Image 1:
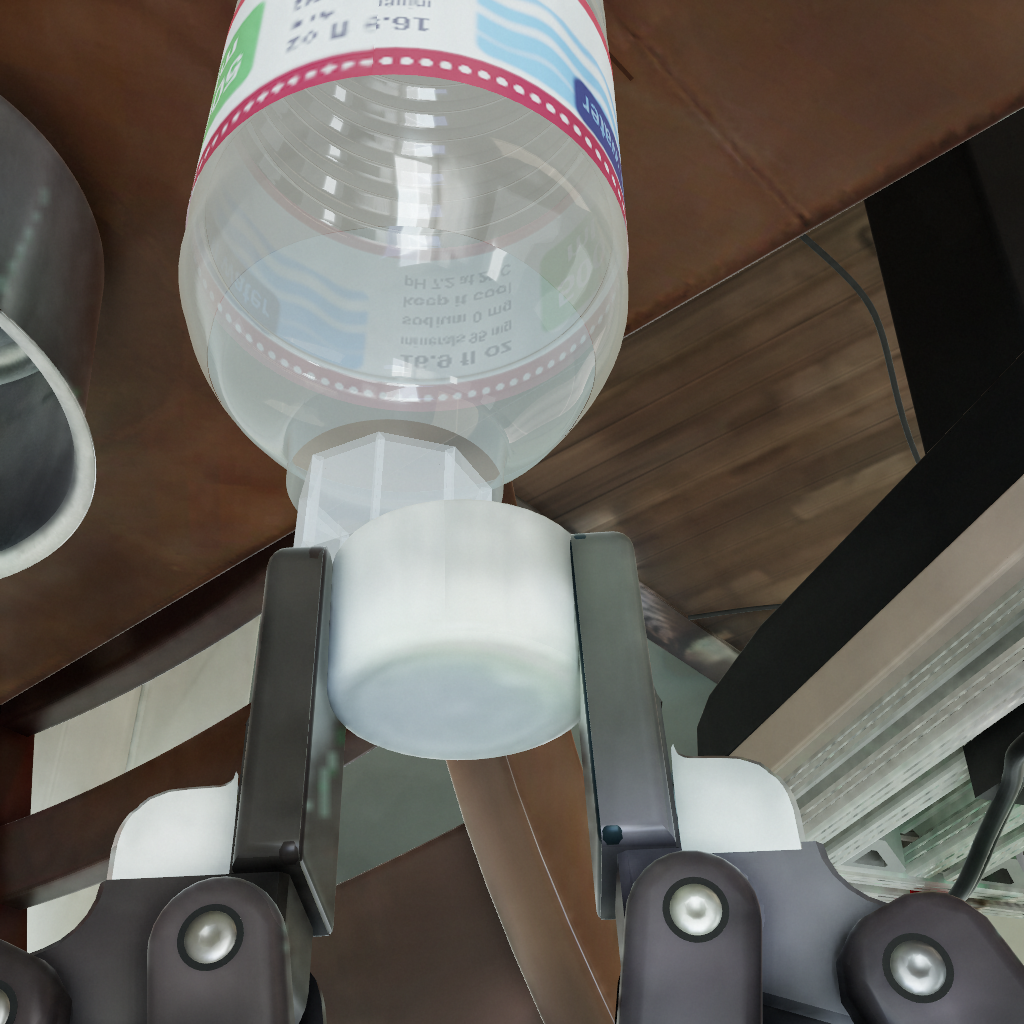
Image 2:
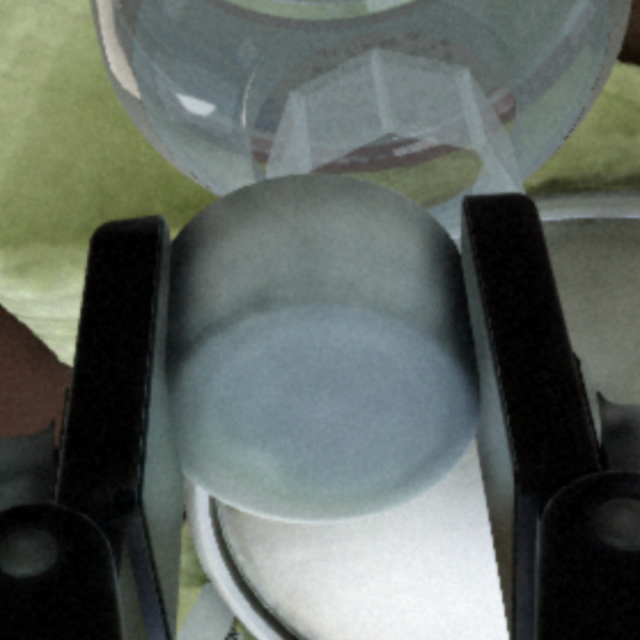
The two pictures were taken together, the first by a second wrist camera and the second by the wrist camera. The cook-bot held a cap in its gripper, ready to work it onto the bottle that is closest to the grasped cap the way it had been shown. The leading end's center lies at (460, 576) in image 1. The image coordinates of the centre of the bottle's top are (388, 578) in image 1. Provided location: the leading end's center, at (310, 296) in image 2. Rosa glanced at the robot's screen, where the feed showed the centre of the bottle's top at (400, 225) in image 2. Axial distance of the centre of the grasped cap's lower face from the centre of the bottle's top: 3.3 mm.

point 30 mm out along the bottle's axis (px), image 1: (373, 812)
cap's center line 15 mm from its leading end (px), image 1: (462, 690)
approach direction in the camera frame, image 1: [-0.01, -0.80, 0.59]
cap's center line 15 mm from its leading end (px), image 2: (316, 404)
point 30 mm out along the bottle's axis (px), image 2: (438, 445)
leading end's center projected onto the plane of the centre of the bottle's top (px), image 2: (308, 274)
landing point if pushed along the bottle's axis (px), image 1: (461, 553)
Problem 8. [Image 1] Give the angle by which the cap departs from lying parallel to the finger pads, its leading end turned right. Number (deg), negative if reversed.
0
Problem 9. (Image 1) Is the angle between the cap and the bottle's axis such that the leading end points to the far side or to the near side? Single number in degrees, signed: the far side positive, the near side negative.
+1
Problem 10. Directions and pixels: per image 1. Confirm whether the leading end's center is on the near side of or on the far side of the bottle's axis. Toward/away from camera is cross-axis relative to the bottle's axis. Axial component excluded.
near side
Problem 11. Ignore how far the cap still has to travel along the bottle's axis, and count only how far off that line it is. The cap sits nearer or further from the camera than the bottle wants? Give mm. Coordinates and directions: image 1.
Nearer, 6.1 mm.
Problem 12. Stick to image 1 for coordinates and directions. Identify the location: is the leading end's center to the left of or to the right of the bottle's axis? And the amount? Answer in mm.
right, 8.5 mm
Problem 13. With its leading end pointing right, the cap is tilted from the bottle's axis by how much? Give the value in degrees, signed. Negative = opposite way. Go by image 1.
-2
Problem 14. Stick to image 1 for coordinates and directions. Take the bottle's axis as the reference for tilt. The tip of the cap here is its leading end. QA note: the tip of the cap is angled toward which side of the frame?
Left
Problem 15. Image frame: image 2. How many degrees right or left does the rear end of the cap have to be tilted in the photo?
2° right.
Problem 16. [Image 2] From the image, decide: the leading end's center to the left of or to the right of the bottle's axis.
left
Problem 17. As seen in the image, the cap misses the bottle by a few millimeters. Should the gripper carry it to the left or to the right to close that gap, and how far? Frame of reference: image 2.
To the right, 9.4 mm
